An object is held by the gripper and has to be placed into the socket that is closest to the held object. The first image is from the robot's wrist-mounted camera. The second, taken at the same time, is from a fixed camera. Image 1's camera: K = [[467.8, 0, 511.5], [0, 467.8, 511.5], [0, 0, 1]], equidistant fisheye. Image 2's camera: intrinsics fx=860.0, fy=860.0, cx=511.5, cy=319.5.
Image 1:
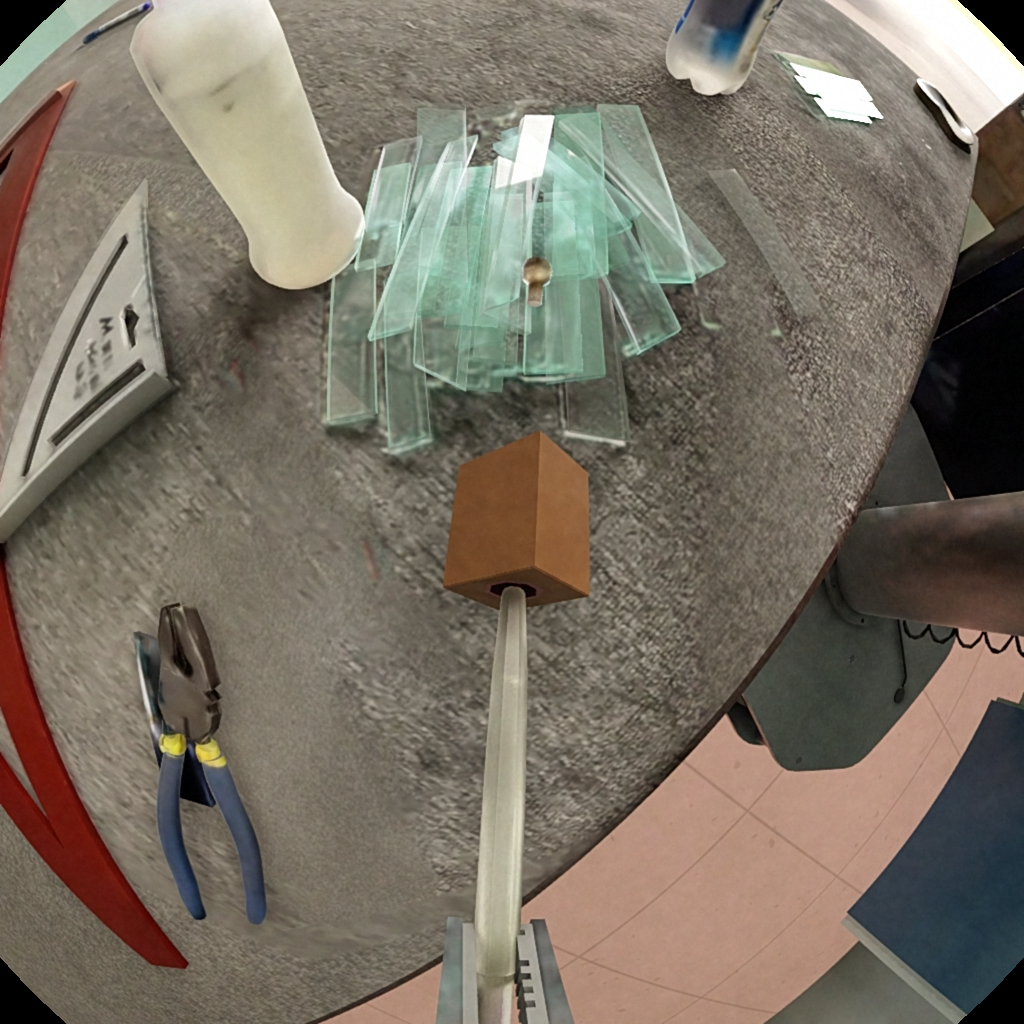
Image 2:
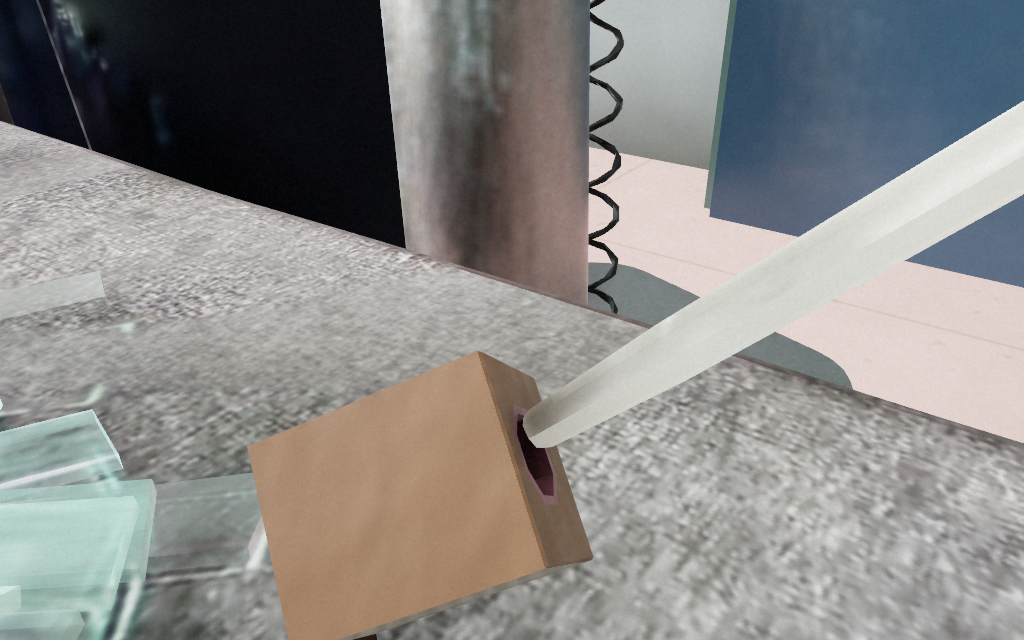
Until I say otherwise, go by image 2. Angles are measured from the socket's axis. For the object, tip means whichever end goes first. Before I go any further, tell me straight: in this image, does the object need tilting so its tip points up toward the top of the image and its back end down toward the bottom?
Yes

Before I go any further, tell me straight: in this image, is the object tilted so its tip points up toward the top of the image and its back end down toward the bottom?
No

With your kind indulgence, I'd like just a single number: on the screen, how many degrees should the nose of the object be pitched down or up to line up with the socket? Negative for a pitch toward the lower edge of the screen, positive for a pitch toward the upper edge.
+9°

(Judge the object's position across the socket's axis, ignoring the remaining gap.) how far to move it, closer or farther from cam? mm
farther, 3 mm

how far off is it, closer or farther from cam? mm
closer, 3 mm

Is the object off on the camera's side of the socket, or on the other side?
the camera's side

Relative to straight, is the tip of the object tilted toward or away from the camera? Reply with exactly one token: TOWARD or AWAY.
AWAY

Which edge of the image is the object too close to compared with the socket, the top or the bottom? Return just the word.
top
